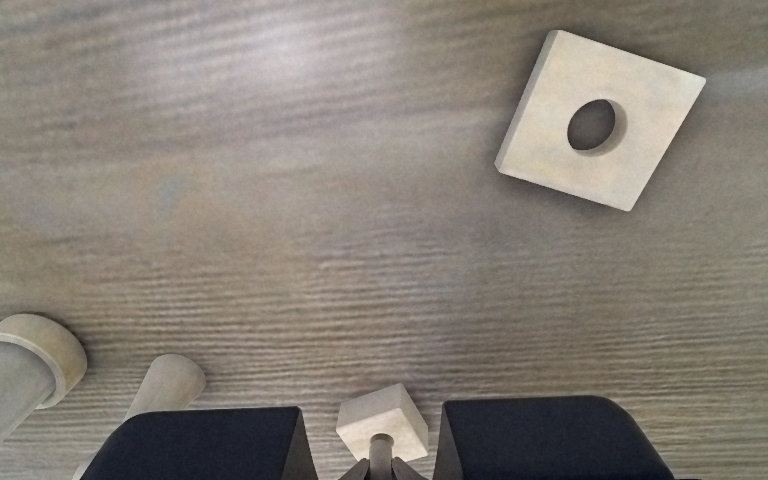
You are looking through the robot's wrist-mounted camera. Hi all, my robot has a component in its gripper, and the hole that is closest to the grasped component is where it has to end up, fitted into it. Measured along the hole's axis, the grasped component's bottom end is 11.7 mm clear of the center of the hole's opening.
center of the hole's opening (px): (382, 442)
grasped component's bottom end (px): (380, 450)
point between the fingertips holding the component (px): (379, 469)
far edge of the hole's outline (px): (381, 450)
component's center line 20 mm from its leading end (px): (380, 475)
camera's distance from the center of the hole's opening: 20.4 cm
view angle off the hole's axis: 50 degrees
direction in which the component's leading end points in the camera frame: [-0.01, 0.04, 1.00]
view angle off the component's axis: 23 degrees
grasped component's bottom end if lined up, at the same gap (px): (380, 467)
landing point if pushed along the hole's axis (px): (382, 426)

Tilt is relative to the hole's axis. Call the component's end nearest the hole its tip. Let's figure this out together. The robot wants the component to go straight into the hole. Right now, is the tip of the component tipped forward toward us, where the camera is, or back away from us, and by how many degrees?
Back away from us, 28 degrees.

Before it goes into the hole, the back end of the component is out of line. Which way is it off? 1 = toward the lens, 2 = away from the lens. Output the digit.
1

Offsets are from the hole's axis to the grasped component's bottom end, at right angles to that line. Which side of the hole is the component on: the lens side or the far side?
the lens side

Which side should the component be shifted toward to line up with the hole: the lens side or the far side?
the far side
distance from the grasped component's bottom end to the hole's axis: 9 mm
